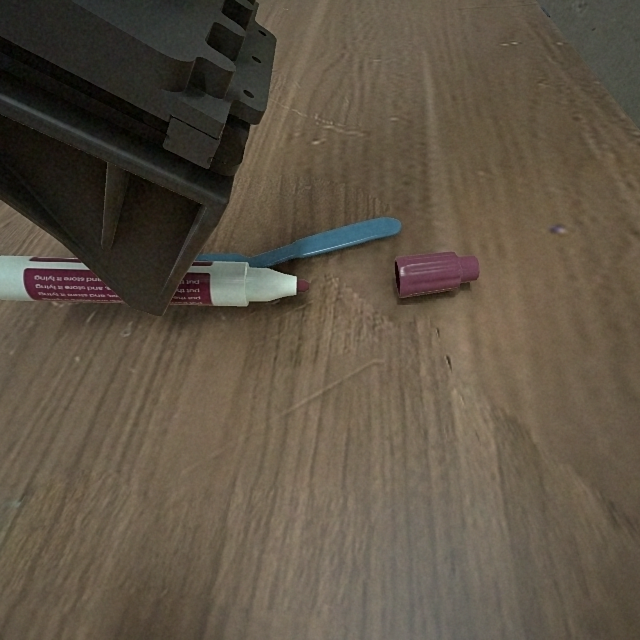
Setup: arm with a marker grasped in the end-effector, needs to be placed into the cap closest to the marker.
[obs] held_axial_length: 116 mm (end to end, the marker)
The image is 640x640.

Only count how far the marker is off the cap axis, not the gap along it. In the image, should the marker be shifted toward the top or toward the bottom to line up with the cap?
Toward the bottom
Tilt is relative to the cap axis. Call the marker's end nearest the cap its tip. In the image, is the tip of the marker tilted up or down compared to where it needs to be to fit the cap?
down
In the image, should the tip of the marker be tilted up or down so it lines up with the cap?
up
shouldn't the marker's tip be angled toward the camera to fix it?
yes
